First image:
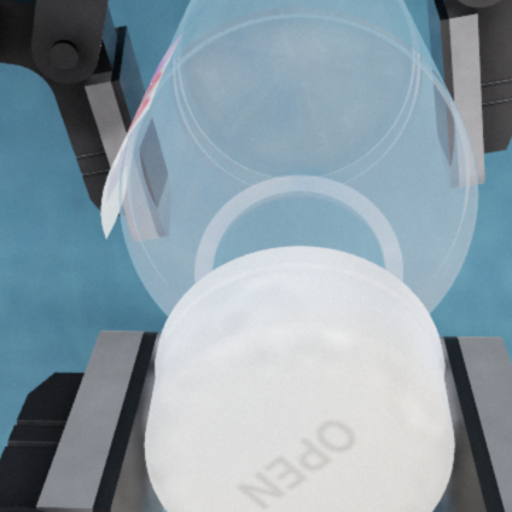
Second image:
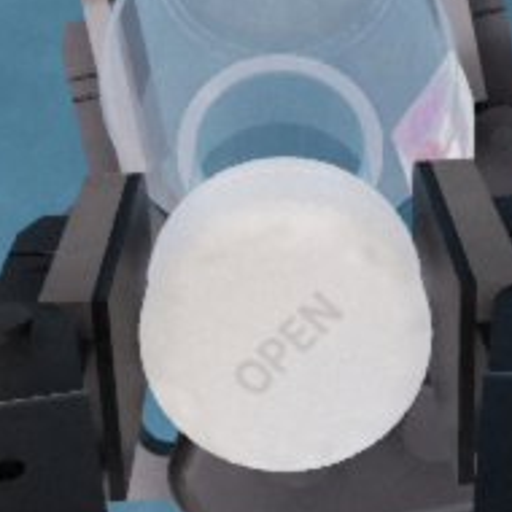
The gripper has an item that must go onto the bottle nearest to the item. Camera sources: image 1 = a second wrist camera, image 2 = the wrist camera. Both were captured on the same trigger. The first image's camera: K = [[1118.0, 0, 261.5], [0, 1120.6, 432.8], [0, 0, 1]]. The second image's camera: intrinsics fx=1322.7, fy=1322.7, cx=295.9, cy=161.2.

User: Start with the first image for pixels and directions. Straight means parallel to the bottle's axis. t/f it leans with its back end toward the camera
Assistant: false
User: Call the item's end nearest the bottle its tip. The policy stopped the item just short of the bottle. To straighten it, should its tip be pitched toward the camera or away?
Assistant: Its tip should be pitched away from the camera.
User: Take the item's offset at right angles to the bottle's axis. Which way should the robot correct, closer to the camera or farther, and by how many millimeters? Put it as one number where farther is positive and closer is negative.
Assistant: +3 mm
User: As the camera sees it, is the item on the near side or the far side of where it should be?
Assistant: the near side
